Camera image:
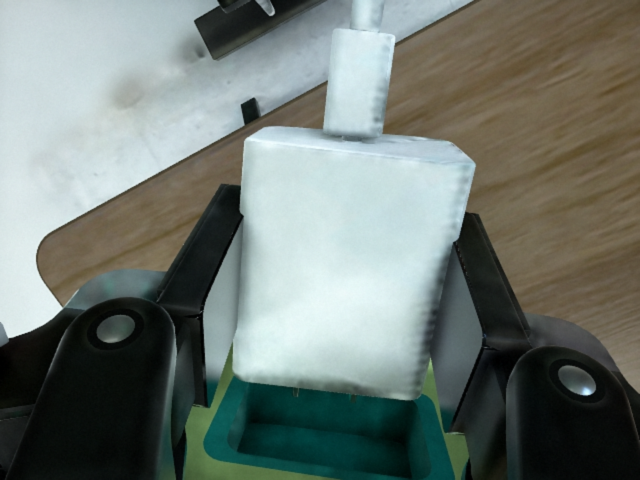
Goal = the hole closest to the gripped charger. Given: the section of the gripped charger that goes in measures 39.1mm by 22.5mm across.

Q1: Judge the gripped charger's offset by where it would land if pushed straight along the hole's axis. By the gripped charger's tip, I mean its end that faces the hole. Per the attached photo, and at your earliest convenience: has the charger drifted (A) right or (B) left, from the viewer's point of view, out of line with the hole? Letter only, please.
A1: B
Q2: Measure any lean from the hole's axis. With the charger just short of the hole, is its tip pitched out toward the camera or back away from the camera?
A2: Back away from the camera
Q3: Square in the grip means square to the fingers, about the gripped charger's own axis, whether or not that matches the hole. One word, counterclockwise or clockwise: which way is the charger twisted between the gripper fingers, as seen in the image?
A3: counterclockwise
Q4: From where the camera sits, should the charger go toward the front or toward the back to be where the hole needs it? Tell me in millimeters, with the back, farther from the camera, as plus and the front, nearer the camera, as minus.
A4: -1.5 mm
